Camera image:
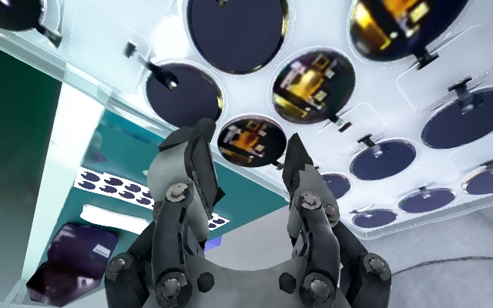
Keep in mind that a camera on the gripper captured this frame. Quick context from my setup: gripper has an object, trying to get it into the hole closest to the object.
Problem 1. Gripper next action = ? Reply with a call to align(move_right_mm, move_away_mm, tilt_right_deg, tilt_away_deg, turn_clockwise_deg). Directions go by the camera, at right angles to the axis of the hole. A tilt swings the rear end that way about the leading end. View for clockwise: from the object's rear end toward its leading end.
align(-0.1, 6.2, -1, -1, 0)
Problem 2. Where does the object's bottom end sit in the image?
(251, 142)
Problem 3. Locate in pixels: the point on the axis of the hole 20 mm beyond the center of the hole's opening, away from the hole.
(251, 164)
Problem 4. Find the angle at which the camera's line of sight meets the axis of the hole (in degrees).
43.1
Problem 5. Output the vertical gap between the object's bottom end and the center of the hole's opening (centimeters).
0.66
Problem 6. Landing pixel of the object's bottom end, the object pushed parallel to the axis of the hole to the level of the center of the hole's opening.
(251, 136)
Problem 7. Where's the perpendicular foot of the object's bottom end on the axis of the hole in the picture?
(251, 149)
